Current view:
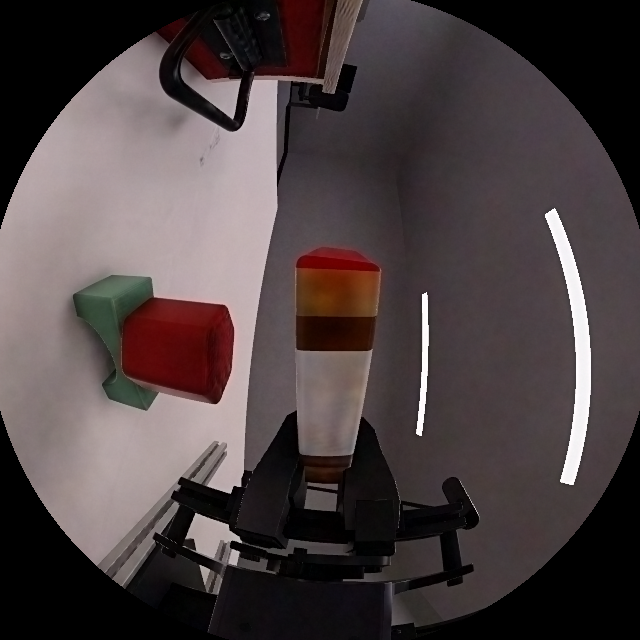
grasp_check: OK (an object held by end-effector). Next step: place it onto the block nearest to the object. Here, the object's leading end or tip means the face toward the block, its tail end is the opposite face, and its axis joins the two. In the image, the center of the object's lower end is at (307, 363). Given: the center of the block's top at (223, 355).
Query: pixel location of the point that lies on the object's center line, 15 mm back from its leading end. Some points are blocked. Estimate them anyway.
(351, 366)
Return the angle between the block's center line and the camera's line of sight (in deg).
74°
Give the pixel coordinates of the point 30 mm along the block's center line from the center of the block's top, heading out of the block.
(292, 363)
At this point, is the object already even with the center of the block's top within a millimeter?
No
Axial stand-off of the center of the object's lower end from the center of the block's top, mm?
34.9 mm
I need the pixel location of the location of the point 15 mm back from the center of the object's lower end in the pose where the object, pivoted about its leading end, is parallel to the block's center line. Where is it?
(349, 367)
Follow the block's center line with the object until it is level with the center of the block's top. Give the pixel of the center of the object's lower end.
(209, 351)
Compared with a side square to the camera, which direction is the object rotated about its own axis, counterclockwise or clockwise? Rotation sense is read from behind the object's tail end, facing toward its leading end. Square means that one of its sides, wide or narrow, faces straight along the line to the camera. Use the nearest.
Counterclockwise
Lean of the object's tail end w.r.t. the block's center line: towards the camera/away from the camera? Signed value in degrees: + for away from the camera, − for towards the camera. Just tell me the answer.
-11
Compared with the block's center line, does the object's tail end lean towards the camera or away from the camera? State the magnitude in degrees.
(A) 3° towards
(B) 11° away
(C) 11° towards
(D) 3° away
C
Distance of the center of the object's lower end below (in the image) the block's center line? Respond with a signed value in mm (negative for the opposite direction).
-0.5
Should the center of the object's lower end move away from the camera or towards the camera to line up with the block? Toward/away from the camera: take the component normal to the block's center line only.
Away
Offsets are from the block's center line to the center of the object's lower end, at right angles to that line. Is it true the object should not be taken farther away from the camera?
No
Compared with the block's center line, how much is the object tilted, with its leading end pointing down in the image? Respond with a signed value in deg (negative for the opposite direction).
1
